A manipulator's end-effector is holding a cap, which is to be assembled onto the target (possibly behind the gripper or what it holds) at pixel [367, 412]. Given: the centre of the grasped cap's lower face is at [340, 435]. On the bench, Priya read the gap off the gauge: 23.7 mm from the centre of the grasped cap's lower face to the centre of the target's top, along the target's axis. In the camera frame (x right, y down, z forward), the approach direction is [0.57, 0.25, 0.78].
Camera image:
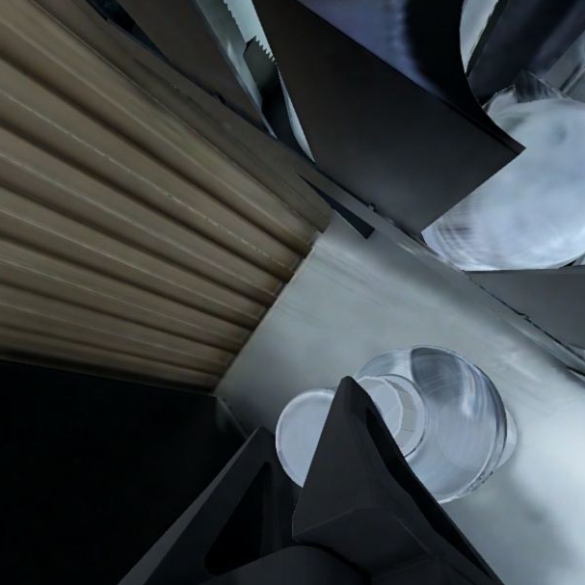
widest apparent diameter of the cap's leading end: 103 px
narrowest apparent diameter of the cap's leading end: 90 px
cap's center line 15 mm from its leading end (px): [323, 437]
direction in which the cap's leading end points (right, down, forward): [0.47, 0.15, 0.87]
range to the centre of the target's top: 19.6 cm
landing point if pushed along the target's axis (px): [366, 437]
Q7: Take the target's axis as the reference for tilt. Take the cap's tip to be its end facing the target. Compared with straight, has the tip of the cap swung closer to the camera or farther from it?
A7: farther
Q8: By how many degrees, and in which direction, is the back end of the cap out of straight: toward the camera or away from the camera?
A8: 7°, toward the camera
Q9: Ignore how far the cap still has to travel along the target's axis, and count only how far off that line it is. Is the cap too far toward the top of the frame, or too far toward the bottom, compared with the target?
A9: Too far toward the bottom
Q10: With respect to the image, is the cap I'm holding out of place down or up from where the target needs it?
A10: down
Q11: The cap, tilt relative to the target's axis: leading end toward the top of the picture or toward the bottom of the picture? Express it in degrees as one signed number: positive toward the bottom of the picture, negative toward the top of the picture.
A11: -6
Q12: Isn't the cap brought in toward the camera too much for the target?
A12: Yes
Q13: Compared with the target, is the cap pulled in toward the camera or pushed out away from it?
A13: Pulled in
